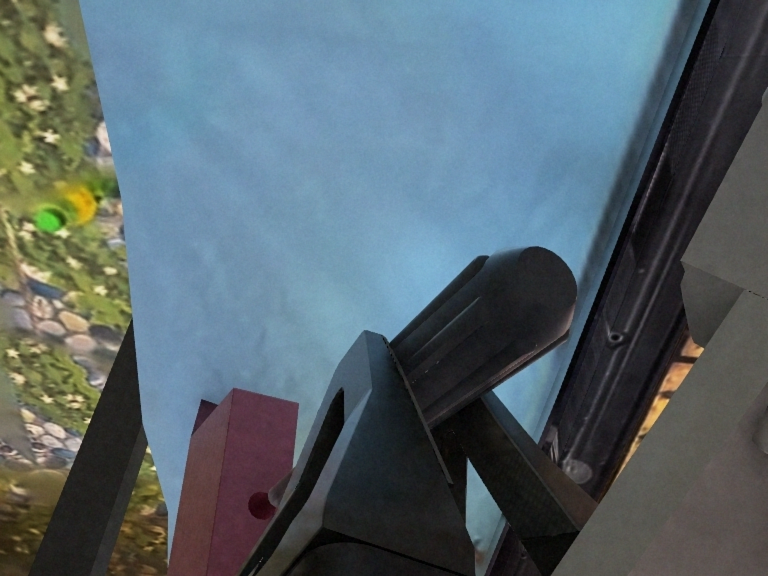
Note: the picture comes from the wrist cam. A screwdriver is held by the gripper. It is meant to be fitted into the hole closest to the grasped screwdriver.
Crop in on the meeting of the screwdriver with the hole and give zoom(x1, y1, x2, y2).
zoom(210, 470, 310, 570)
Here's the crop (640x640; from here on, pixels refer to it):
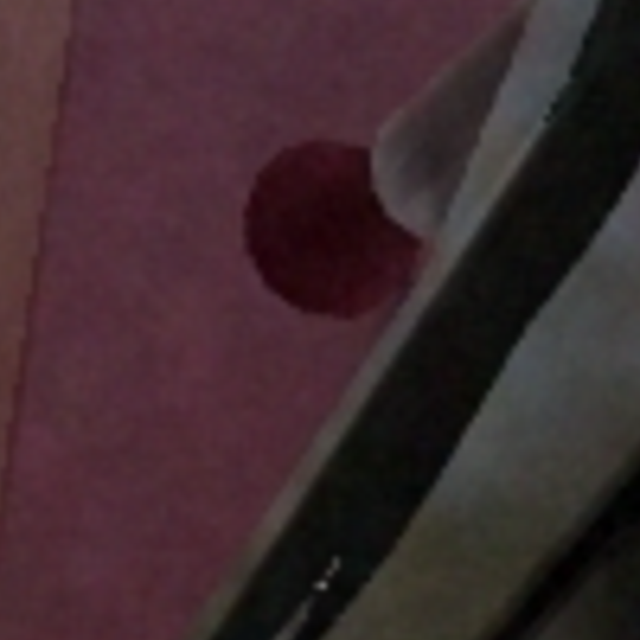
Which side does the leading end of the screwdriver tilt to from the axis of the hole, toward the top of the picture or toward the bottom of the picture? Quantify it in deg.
Down, 1°
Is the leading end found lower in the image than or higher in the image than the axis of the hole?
Lower
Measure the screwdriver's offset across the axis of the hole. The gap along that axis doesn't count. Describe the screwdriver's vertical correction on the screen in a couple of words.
Move it up
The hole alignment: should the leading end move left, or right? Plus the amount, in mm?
Right, 2 mm
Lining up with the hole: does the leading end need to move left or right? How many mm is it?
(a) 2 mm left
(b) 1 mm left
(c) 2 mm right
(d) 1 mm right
c
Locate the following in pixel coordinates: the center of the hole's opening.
(332, 228)
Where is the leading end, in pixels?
(427, 178)
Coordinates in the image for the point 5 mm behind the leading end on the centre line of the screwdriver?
(468, 146)
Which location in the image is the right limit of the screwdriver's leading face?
(495, 188)
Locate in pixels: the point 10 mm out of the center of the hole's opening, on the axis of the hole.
(408, 171)
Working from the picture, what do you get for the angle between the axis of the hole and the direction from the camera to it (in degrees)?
25°
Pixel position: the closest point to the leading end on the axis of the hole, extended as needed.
(464, 129)
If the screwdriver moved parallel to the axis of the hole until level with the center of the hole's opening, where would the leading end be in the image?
(297, 275)
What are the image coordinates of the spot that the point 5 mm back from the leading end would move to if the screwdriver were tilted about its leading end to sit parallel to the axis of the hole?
(469, 148)
